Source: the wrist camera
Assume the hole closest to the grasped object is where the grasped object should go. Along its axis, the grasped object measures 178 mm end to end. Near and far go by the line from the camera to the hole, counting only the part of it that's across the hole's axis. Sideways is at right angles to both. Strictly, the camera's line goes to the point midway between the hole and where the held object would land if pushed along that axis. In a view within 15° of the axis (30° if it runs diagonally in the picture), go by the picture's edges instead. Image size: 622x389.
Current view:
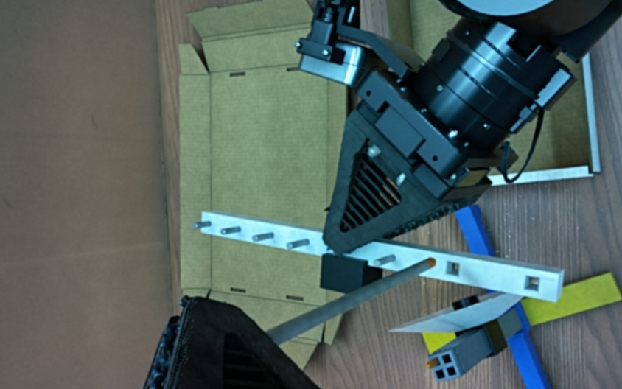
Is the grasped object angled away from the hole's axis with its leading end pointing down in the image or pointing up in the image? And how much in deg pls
up, 2°
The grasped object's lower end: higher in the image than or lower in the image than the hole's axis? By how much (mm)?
higher, 6.9 mm
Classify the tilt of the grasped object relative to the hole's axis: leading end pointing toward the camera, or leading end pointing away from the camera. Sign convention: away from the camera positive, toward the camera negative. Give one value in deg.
0
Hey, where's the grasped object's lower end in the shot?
(434, 261)
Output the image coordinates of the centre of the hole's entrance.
(452, 268)
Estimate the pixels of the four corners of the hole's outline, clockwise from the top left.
(447, 261), (458, 263), (457, 275), (445, 273)
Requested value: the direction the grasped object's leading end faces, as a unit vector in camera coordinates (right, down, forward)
[0.49, -0.07, 0.87]
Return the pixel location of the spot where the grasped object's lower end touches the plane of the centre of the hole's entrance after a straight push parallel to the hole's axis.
(449, 255)
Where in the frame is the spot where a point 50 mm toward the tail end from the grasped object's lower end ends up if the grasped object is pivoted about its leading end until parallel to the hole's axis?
(391, 277)
